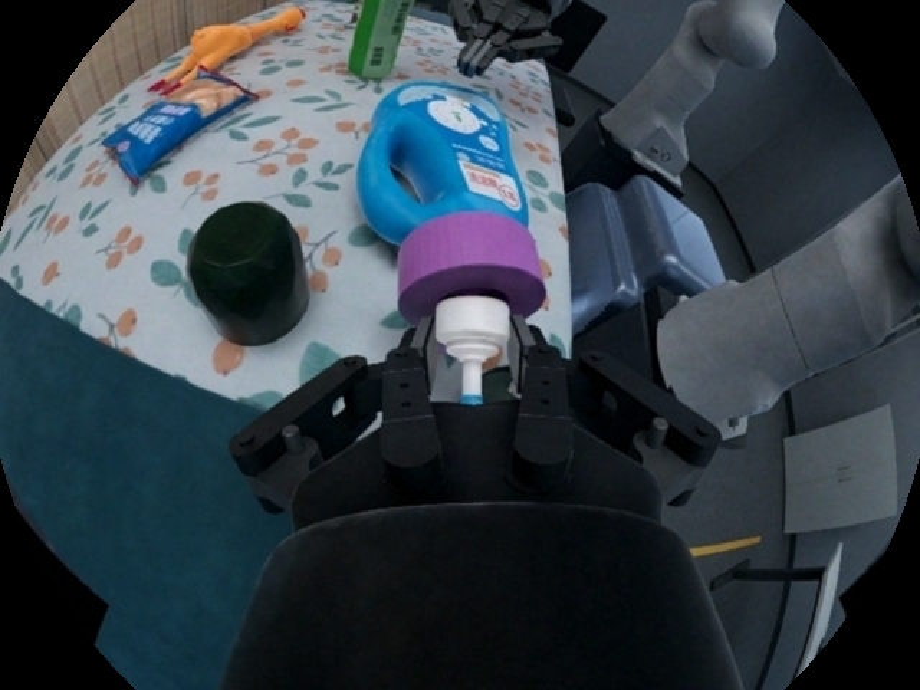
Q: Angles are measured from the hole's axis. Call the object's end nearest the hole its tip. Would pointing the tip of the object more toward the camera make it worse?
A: Yes
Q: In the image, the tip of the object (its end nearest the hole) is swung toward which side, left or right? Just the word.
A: right
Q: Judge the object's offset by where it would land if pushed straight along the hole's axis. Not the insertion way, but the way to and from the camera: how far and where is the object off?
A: 3.4 mm too close to the camera
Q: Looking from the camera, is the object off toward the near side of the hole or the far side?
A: Near side
